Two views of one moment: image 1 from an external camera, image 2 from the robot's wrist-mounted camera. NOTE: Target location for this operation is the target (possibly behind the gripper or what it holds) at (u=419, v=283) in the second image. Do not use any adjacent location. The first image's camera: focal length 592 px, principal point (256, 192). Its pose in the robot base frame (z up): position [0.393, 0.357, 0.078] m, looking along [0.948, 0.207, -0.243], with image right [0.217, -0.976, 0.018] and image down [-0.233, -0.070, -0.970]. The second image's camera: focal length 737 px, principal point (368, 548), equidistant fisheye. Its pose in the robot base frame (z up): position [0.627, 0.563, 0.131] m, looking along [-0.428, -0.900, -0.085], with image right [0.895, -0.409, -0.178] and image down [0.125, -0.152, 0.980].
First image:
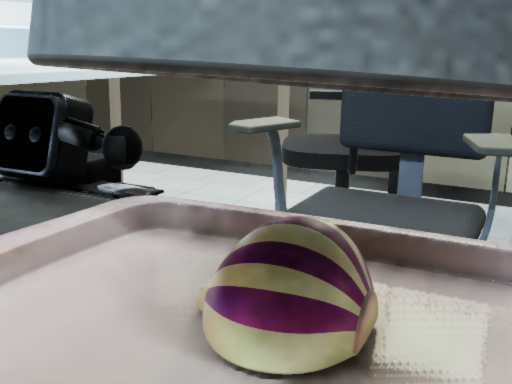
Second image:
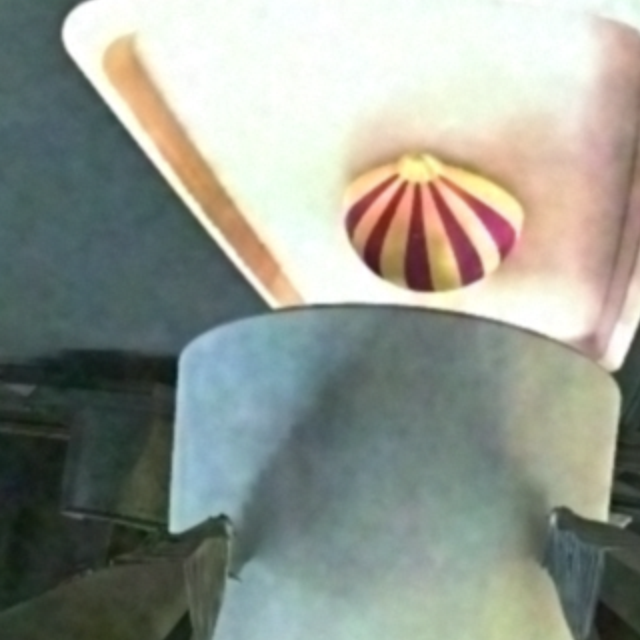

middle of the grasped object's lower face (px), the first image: (296, 87)
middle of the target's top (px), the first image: (298, 222)
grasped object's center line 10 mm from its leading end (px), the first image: (299, 46)
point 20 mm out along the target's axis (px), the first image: (301, 147)
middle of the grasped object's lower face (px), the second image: (399, 388)
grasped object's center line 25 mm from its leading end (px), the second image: (391, 473)
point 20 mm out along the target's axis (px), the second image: (408, 343)
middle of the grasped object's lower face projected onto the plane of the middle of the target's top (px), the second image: (418, 280)
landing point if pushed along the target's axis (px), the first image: (291, 221)
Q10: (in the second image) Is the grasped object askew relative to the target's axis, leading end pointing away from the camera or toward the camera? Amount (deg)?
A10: 0°
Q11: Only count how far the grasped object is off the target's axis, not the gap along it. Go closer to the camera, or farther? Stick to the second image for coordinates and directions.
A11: Farther.
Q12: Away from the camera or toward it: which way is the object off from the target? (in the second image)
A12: toward
